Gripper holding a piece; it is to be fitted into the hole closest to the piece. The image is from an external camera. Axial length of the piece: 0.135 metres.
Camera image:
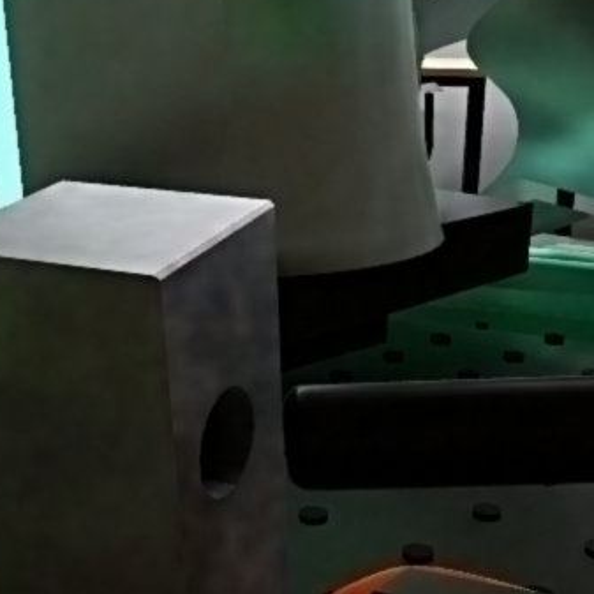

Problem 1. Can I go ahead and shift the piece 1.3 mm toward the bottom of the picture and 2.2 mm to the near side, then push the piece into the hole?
Not yet. Swing the piece's tail end 12° toward the bottom of the picture and 17° to the near side, pivoting on its leading end. Then make that move, and guide it straight in.
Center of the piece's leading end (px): [284, 438]
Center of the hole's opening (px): [227, 442]
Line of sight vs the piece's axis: 86°
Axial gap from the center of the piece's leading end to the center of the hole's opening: 5.1 mm
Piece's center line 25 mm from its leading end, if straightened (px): [532, 481]
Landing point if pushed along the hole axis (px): [238, 430]
